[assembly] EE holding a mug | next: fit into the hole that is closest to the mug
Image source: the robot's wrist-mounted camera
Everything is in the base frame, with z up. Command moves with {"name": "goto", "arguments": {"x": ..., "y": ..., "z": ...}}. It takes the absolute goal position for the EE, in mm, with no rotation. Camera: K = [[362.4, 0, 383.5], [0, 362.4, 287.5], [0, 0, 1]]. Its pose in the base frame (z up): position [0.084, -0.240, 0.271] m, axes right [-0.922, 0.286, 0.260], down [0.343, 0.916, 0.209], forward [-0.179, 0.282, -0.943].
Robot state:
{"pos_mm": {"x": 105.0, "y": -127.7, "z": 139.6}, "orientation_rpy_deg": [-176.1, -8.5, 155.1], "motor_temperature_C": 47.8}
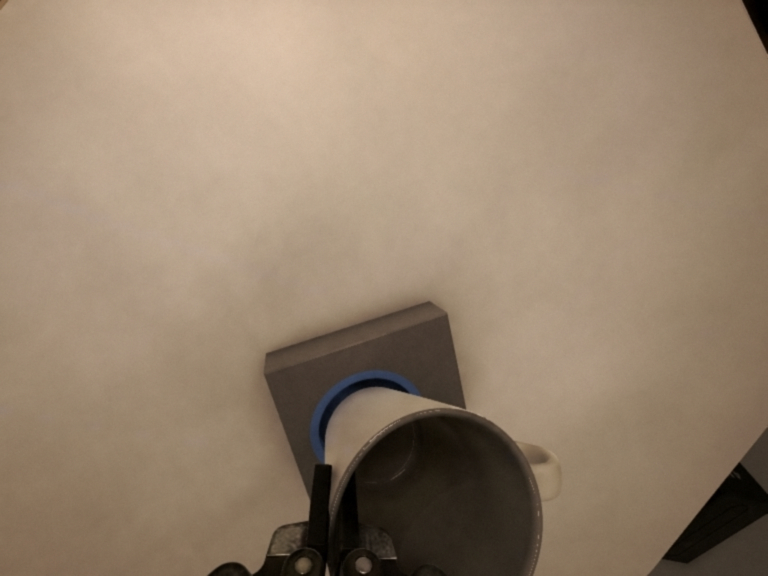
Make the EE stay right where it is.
{"name": "goto", "arguments": {"x": 105.0, "y": -127.7, "z": 139.6}}
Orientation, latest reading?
[-176.1, -8.5, 155.1]
